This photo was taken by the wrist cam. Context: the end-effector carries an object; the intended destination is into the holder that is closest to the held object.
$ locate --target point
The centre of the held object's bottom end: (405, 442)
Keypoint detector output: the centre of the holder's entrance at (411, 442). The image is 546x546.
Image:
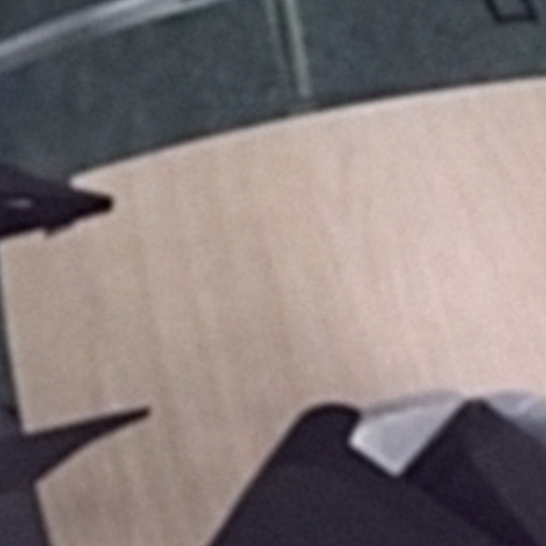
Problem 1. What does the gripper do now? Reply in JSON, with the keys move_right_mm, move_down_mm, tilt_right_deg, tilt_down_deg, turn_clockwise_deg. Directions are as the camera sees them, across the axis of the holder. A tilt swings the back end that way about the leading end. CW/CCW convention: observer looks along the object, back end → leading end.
{"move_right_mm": 2.6, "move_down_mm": -0.3, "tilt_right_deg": -6, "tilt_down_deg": 0, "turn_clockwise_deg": 0}
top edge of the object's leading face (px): (406, 415)
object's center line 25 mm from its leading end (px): (419, 441)
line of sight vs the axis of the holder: 7°
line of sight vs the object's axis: 13°
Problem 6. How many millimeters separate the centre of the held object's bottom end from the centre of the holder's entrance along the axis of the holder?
Hard to tell when looking along the axis: probably 0 to 19 mm. A look from the side would settle it.
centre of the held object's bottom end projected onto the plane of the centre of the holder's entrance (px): (405, 442)
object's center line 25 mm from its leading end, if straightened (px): (413, 441)
